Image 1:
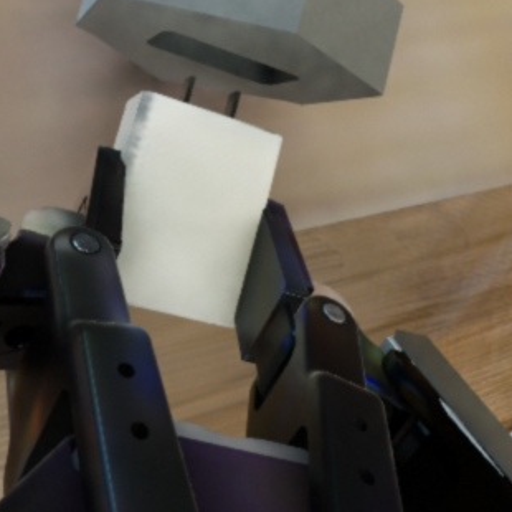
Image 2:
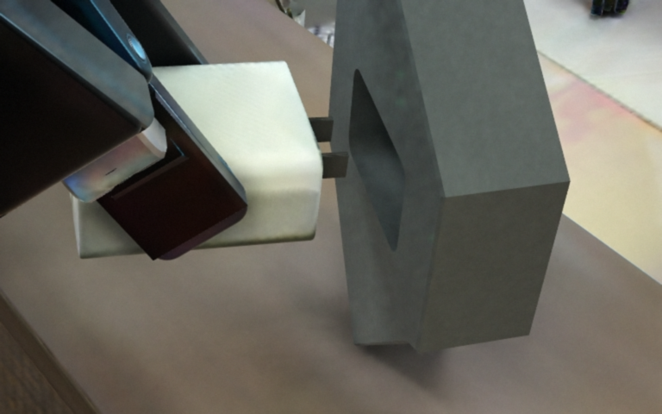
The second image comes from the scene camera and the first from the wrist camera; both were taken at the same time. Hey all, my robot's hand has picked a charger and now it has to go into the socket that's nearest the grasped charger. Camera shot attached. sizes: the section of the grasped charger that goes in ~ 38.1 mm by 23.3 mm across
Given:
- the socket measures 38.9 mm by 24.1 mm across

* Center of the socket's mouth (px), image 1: (221, 60)
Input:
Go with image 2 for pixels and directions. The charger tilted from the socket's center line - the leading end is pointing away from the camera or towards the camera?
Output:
Away
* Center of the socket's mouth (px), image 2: (374, 158)
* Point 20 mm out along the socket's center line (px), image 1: (201, 131)
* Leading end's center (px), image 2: (339, 146)
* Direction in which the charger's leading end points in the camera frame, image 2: [0.96, -0.08, 0.25]
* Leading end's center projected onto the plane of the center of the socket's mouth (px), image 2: (374, 142)
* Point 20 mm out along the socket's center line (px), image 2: (285, 169)
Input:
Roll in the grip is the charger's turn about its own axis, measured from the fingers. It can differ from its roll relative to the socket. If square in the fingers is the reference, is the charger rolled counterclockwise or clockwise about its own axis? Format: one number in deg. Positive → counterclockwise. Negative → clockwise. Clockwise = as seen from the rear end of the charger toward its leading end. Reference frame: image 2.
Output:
-1
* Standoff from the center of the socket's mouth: 7.8 mm
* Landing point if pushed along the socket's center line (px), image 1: (220, 57)
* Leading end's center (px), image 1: (213, 85)
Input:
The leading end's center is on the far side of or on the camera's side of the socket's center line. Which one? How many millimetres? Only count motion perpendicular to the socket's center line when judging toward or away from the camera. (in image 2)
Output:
Camera's side, 1.1 mm
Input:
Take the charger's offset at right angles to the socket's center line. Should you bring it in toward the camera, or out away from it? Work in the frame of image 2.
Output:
Out away from it
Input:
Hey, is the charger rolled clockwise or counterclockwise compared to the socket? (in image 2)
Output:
Counterclockwise
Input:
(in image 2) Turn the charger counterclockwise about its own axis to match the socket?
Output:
No
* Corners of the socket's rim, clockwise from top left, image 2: (355, 61), (407, 174), (395, 260), (347, 145)
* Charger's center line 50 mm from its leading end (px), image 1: (160, 278)
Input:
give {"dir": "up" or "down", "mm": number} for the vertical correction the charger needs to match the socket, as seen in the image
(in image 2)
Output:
{"dir": "down", "mm": 3.5}
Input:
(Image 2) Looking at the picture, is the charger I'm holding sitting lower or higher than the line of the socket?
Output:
higher
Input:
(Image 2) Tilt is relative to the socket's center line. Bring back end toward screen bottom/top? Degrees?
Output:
Toward screen bottom, 3°
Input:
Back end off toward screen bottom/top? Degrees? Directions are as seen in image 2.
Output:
Toward screen top, 3°
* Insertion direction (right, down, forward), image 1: [0.26, -0.95, 0.18]
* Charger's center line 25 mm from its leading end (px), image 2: (224, 154)
